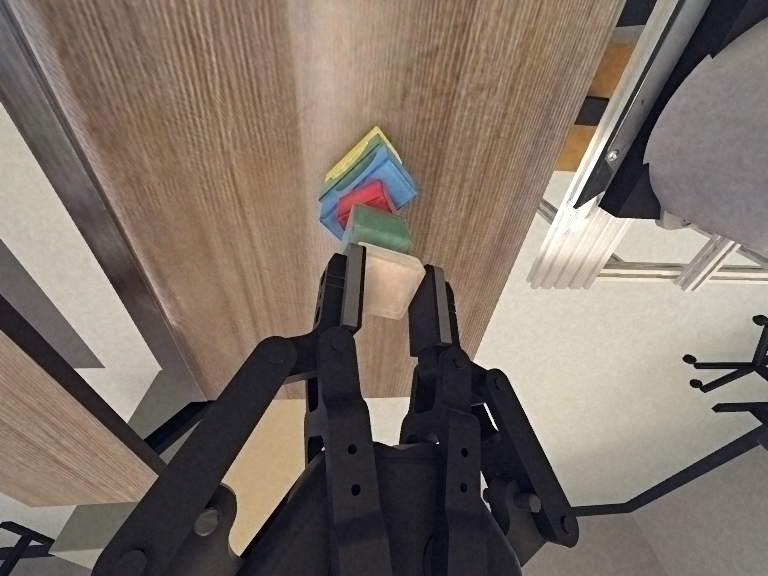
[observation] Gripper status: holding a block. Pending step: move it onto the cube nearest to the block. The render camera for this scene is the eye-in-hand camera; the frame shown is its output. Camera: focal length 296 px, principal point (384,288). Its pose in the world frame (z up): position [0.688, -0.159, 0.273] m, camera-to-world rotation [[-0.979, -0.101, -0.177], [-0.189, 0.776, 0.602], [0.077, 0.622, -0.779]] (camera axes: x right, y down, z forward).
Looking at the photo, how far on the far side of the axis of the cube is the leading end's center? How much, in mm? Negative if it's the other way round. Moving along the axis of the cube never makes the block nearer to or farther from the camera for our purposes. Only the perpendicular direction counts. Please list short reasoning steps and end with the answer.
Leading end at (378,274), cube at (374,259)
Gap along the axis ≈ 5.1 mm
Pushed straight on, it lands at (377,268)
Its miss has a component of 9.3 px away from the camera
Scale that way ≈ 1.67 px/mm
Offset = 9.3 / 1.67 = 5.6 mm
Answer: 5.6
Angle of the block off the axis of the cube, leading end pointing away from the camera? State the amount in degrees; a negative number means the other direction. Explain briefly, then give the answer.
Leading end at (378,274)
10 mm back along its center line: (381,285)
If it were straight, that would be at (379,287)
The difference has a component of 1.3 px towards the camera
At about 1.69 px/mm, that's 1.3 / 1.69 = 0.8 mm
Its tail end leans asin(0.8 / 10) = 5° that way, so its leading end points away from the camera
Answer: 5
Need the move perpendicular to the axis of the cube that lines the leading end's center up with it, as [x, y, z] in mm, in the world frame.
[2.3, -5.1, 0.0]
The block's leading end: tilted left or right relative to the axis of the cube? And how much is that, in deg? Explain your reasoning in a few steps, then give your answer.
Leading end at (378,274)
10 mm back along its center line: (381,285)
If it were straight, that would be at (379,287)
The difference has a component of 2.6 px right
At about 2.16 px/mm, that's 2.6 / 2.16 = 1.2 mm
Its tail end leans asin(1.2 / 10) = 7° that way, so its leading end points left
Answer: 7° left
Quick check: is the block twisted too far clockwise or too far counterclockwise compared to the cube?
clockwise
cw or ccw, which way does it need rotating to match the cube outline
ccw
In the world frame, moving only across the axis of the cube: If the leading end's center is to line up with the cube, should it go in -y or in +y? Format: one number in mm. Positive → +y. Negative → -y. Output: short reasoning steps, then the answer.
Move right ≈ -0.9 mm, along [-0.97, -0.25, 0.00]
Move away from the camera ≈ -5.6 mm, along [-0.25, 0.97, 0.00]
y: -0.9 × -0.25 + -5.6 × 0.97 = -5.2 mm
Answer: -5.2
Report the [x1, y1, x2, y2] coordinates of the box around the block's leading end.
[339, 240, 418, 303]
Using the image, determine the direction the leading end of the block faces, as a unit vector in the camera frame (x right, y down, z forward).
[-0.19, -0.54, 0.82]
